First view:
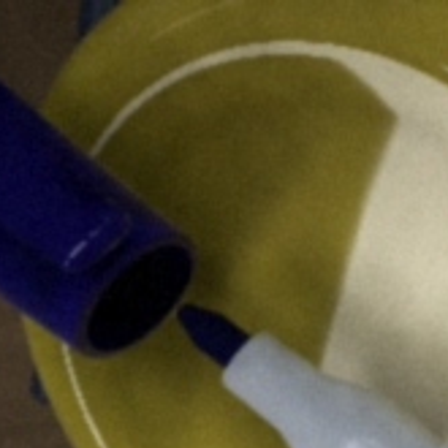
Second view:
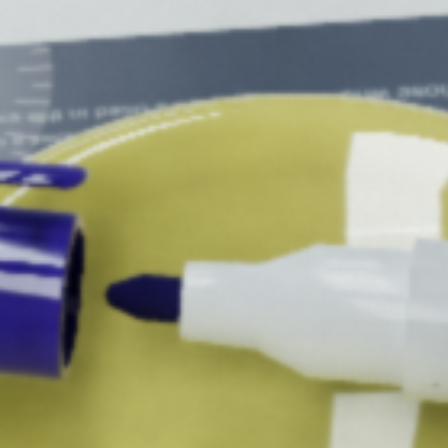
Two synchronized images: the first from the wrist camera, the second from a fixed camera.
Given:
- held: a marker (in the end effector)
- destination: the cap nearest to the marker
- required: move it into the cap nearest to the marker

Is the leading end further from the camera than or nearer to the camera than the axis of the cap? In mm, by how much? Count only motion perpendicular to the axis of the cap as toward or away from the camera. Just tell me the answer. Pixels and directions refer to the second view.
1.5 mm further
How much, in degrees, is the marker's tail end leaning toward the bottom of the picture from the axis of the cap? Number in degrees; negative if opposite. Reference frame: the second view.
-1
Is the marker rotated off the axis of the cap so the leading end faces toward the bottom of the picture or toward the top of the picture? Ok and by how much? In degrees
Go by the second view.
1° down
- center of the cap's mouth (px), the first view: (142, 299)
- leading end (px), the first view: (178, 307)
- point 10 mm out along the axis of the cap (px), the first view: (234, 369)
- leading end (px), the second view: (104, 294)
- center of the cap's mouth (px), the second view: (72, 297)
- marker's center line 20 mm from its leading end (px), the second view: (318, 311)
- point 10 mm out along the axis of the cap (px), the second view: (179, 308)
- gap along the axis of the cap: 2.7 mm
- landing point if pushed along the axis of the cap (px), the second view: (75, 291)
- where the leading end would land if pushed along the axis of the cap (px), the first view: (152, 287)
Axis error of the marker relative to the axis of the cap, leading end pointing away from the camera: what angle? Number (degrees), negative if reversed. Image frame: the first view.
1
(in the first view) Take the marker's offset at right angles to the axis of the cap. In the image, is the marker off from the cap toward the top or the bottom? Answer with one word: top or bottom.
top
